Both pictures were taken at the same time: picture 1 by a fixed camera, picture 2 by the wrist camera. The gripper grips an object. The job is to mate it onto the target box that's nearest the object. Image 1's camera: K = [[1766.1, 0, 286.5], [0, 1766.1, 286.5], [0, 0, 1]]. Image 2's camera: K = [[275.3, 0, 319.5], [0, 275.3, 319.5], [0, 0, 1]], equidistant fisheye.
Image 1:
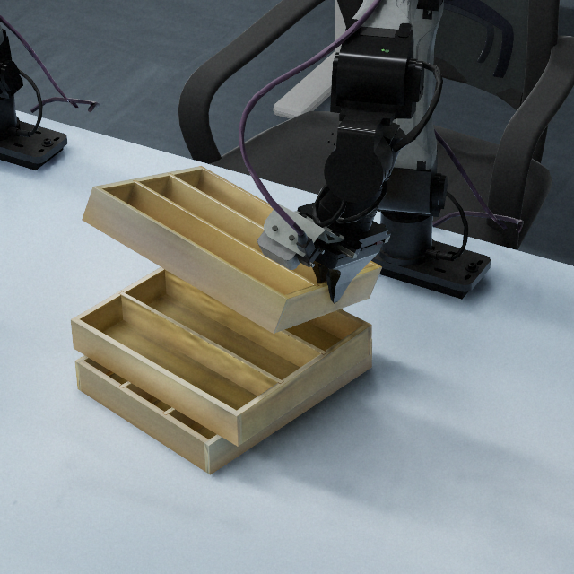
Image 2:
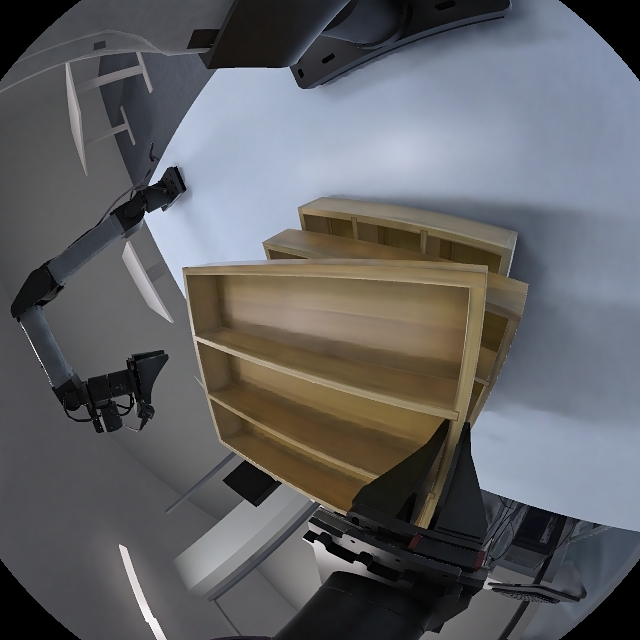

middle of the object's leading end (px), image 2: (314, 384)
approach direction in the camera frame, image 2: [0.65, -0.56, 0.51]

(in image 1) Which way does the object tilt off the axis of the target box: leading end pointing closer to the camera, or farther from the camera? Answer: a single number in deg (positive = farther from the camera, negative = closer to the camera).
-11
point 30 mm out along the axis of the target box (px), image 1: (219, 299)
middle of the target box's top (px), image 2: (366, 356)
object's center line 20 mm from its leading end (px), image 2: (300, 394)
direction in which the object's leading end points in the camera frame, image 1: [-0.34, 0.87, 0.36]
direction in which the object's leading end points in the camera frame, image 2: [0.58, -0.26, 0.77]

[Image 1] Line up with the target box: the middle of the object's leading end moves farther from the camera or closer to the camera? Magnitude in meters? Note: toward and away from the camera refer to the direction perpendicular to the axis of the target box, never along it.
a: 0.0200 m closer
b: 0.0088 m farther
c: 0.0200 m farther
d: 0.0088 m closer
a

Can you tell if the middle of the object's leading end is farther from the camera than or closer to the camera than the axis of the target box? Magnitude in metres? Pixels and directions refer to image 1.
0.0200 m farther
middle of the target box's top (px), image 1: (220, 322)
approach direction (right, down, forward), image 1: [0.01, 0.82, 0.57]
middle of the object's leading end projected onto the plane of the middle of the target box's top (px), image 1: (230, 310)
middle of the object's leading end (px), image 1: (228, 260)
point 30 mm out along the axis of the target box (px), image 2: (349, 375)
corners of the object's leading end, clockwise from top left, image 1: (81, 220), (190, 196), (369, 298), (273, 333)

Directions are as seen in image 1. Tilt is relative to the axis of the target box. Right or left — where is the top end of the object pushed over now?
It is pushed over to the right.

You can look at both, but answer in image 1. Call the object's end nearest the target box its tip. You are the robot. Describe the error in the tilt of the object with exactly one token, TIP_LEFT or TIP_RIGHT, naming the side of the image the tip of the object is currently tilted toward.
TIP_LEFT

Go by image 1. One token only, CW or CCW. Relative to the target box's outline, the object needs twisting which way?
CW

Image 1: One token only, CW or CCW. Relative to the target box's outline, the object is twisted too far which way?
CCW
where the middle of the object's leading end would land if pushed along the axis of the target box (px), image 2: (360, 338)
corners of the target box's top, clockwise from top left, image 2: (261, 241), (523, 313), (456, 455), (302, 370)
